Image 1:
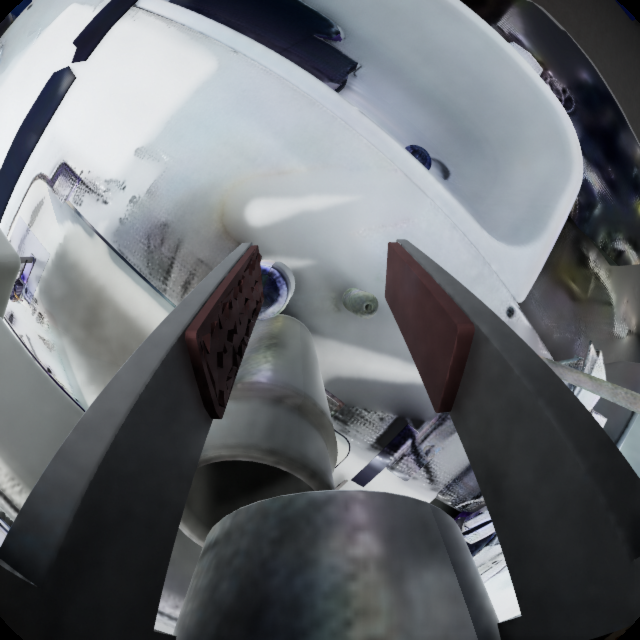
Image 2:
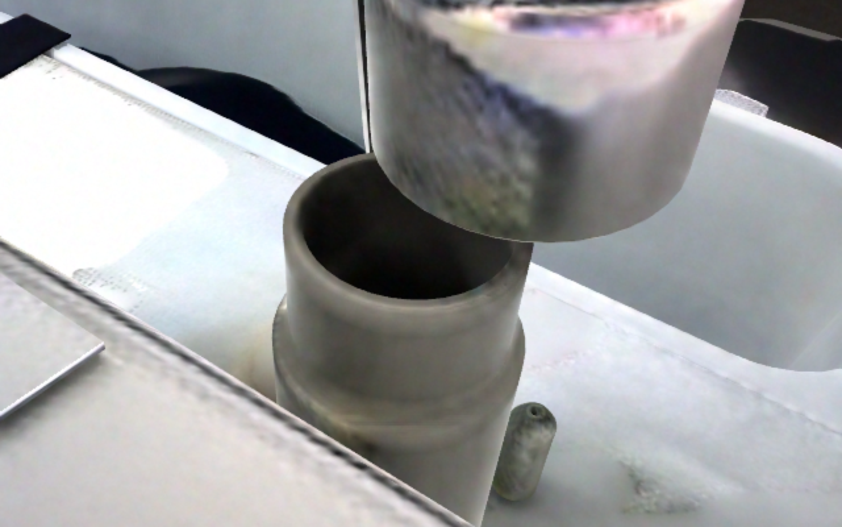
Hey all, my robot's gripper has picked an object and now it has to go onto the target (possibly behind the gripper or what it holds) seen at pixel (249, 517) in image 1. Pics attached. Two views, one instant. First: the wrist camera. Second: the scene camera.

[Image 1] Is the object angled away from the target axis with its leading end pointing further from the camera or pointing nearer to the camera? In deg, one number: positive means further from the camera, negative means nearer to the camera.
-2.7

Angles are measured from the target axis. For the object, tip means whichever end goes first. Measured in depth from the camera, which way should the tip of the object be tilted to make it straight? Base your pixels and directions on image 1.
Away from the camera

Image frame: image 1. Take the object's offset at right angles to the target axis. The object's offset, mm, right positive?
23 mm

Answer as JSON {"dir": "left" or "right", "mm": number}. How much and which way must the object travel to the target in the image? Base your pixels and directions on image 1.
{"dir": "left", "mm": 23}

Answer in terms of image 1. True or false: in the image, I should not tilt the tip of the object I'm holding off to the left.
False

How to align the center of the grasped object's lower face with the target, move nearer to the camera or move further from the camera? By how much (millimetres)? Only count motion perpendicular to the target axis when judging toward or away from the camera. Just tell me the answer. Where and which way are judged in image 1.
3 mm further

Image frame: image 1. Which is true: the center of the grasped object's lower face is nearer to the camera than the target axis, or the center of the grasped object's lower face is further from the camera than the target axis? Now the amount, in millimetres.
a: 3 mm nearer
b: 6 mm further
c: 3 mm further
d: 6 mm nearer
a
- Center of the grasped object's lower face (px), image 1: (334, 570)
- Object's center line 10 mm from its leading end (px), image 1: (335, 604)
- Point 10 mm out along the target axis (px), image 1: (246, 542)
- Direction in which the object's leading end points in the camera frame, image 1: [0.00, -0.22, 0.97]
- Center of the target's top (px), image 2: (409, 223)
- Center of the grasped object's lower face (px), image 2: (528, 134)
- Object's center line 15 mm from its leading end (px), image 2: (536, 69)
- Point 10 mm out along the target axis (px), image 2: (412, 185)
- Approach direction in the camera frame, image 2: [-0.08, 0.73, 0.68]
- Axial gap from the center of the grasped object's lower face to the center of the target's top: 21 mm
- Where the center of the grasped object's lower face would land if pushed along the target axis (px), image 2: (511, 215)
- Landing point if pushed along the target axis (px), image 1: (326, 514)
